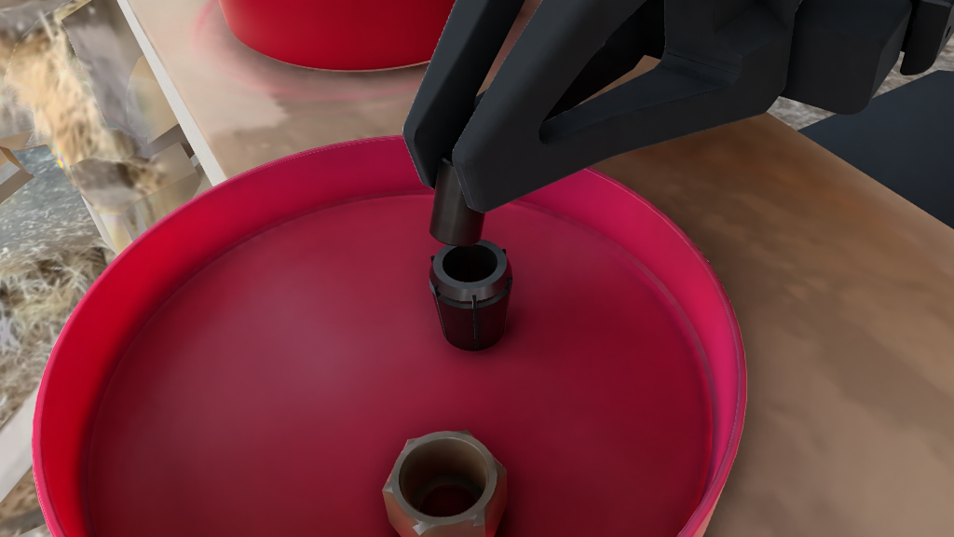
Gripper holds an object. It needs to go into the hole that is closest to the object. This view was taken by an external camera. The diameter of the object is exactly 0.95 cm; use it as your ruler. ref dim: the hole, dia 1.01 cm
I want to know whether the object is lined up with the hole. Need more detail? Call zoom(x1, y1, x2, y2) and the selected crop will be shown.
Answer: zoom(380, 190, 510, 320)
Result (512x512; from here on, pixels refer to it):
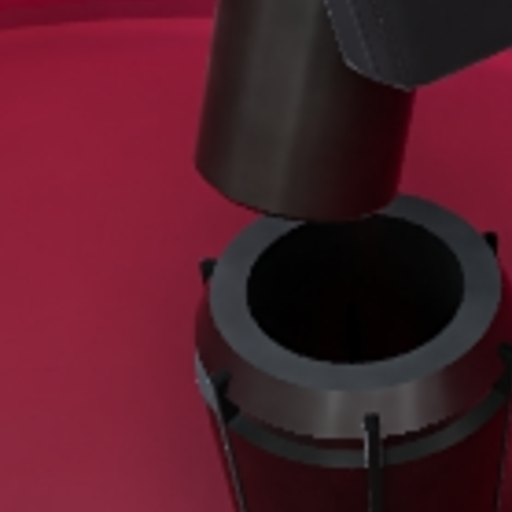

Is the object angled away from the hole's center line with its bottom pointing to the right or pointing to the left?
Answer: left

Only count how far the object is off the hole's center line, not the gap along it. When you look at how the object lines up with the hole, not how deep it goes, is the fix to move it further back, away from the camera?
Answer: No

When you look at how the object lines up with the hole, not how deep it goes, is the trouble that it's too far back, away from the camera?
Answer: Yes

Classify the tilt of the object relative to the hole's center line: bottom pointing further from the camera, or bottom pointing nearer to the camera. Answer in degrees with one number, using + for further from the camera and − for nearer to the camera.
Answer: -15.6

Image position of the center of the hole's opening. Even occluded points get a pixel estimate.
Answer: (355,286)

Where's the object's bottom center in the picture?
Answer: (295,178)

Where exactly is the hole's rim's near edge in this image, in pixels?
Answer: (361,364)

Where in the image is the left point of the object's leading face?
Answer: (191,165)

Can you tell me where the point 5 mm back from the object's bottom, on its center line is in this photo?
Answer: (311,80)

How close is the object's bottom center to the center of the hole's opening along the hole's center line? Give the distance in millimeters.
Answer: 4.7 mm

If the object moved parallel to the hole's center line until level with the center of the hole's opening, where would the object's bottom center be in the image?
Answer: (300,253)
